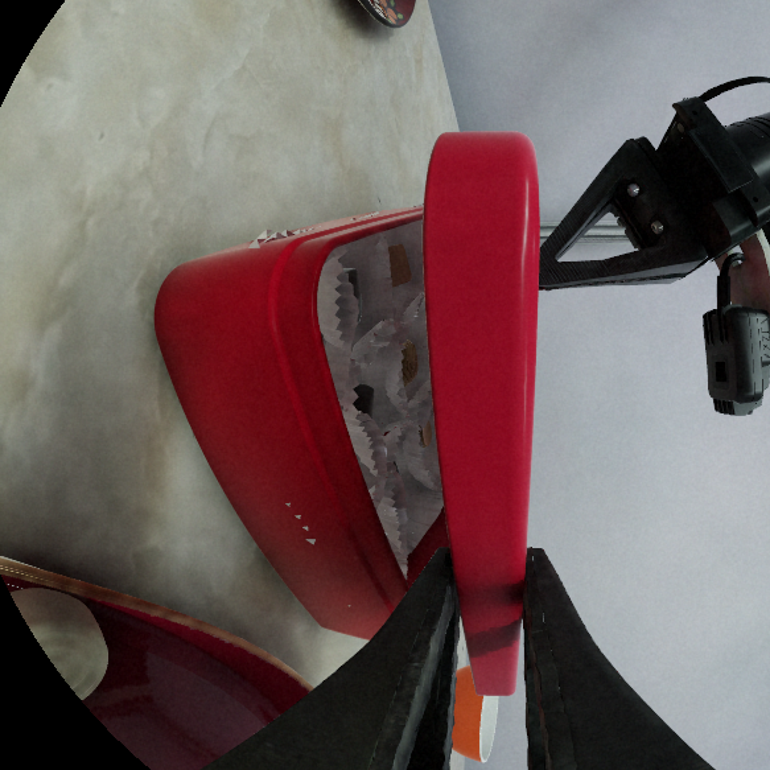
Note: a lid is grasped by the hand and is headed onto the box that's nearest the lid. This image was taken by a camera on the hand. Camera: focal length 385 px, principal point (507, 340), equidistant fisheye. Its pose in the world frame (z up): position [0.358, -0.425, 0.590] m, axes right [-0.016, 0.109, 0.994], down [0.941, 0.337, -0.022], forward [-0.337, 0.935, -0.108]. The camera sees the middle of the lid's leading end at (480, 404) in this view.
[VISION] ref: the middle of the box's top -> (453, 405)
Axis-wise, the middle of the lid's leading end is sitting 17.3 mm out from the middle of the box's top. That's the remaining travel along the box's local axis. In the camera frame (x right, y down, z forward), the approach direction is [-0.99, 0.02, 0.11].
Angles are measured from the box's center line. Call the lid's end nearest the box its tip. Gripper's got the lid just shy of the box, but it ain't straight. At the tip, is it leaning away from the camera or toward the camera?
Toward
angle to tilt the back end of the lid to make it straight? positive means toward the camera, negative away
+7°
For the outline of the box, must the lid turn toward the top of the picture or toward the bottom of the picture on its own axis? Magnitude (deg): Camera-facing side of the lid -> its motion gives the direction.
2° down
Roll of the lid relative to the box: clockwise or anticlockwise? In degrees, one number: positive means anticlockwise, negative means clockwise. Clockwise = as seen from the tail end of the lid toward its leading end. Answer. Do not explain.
-2
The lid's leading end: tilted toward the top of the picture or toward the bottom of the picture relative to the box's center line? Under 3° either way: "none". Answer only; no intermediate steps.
none
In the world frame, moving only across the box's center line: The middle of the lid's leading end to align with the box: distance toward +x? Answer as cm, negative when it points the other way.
-0.35
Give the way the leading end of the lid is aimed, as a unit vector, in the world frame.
[0.01, -0.11, -0.99]
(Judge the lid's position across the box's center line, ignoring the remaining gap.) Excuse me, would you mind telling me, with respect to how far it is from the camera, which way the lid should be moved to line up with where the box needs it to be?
Farther from the camera
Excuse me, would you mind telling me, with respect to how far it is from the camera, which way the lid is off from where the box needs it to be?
Too near the camera
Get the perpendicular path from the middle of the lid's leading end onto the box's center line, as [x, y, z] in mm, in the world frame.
[-3.5, 21.5, 0.0]
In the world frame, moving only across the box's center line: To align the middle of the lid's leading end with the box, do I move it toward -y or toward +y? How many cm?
2.15 cm +y
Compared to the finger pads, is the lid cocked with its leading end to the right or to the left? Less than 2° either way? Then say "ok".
Left
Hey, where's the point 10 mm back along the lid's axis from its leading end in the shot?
(504, 404)
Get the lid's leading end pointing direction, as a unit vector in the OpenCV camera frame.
[-1.00, -0.01, 0.00]
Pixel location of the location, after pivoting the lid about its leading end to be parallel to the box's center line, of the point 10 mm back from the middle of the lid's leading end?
(504, 404)
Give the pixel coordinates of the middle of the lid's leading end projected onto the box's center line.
(488, 405)
